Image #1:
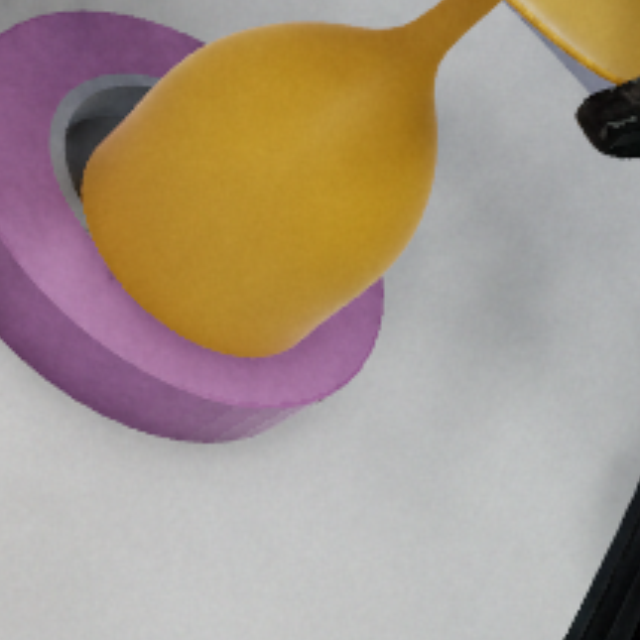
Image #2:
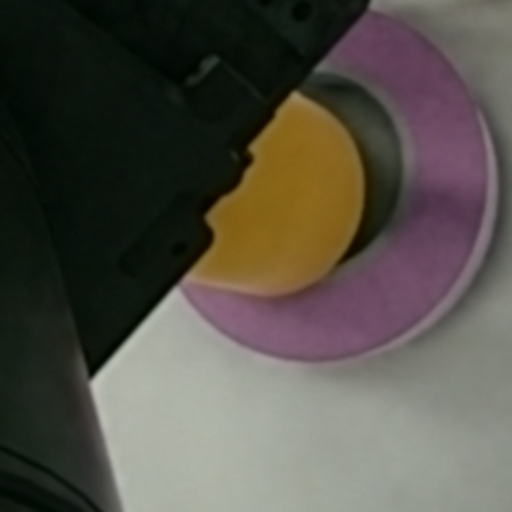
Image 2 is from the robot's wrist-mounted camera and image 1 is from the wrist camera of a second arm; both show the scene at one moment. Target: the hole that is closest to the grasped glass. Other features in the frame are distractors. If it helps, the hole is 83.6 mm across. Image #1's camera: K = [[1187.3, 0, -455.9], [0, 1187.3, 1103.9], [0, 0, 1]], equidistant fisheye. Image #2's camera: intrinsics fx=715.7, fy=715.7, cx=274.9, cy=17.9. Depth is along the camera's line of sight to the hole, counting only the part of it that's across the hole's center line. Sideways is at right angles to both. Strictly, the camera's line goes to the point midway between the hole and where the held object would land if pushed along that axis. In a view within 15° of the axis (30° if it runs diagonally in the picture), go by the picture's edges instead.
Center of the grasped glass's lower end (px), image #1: (205, 237)
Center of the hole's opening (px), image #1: (189, 191)
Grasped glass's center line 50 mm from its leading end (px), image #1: (288, 161)
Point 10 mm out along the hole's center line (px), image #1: (204, 176)
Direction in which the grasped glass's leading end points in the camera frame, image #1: [0.02, -0.19, 0.98]
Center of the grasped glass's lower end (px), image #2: (269, 190)
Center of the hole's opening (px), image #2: (304, 166)
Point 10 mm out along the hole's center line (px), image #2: (296, 162)
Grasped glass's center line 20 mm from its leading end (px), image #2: (249, 182)
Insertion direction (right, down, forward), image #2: [0.37, 0.35, 0.86]
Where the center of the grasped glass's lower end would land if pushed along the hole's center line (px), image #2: (271, 191)
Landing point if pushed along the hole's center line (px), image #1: (203, 239)

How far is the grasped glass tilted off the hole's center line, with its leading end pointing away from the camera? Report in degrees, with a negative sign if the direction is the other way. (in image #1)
1

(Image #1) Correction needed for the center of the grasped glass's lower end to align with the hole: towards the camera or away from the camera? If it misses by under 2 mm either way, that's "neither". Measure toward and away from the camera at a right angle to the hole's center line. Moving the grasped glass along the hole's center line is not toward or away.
Away

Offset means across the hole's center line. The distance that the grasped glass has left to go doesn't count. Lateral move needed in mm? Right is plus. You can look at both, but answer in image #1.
-13.1 mm

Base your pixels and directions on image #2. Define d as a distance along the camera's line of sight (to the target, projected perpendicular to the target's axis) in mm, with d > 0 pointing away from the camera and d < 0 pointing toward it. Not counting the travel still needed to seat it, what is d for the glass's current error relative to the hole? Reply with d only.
9.6

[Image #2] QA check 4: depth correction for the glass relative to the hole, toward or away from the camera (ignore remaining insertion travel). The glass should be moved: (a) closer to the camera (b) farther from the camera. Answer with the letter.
a
